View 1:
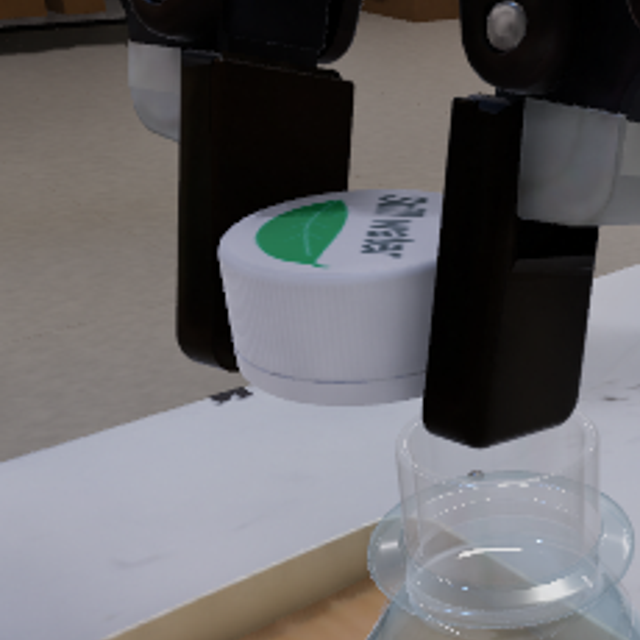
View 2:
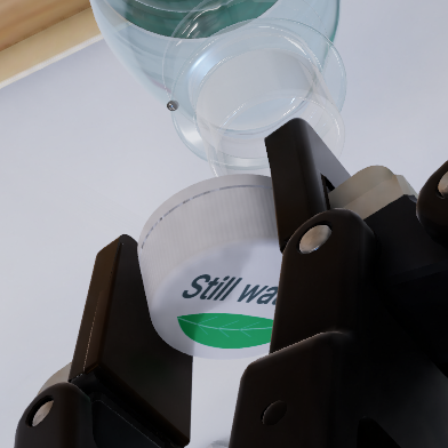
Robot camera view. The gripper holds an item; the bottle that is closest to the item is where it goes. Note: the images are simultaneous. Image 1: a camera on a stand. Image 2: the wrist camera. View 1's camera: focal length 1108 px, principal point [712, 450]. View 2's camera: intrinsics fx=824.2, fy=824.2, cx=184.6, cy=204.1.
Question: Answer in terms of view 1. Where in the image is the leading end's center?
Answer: [378, 345]
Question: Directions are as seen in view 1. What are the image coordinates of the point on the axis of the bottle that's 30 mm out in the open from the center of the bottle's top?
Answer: [487, 202]
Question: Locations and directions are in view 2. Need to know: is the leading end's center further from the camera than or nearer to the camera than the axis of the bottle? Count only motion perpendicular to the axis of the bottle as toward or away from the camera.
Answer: Further
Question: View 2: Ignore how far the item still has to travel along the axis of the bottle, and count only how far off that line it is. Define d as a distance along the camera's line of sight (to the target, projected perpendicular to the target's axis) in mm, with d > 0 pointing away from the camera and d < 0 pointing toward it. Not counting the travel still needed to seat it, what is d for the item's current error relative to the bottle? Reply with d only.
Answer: 9
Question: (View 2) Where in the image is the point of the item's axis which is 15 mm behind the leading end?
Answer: [244, 305]
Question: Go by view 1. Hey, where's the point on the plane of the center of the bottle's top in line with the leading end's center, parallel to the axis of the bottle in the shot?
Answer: [385, 414]
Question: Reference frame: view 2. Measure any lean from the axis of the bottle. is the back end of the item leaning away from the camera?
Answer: yes
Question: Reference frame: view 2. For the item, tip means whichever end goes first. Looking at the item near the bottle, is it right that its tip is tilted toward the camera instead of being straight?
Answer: Yes
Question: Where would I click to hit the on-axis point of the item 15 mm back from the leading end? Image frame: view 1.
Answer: [360, 230]
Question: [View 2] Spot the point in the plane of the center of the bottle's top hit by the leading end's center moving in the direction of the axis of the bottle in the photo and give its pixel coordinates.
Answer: [218, 204]
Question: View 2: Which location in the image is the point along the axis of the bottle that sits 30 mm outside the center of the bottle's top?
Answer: [321, 269]
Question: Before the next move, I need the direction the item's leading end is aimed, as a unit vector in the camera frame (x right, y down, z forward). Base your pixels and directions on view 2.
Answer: [-0.15, -0.69, 0.70]
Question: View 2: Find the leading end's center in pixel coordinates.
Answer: [227, 240]
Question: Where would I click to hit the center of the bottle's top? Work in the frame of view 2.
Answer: [277, 149]
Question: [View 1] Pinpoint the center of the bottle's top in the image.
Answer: [498, 435]
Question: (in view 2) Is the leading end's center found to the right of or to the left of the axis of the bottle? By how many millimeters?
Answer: Left, 13 mm
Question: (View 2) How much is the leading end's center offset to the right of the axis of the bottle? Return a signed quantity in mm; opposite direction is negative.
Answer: -13
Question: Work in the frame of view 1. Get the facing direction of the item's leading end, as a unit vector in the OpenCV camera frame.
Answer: [-0.01, 0.86, 0.51]
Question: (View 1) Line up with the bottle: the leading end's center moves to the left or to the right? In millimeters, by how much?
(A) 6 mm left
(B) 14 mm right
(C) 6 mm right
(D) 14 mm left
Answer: B
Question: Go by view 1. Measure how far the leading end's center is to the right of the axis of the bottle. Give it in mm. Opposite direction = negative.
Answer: -14
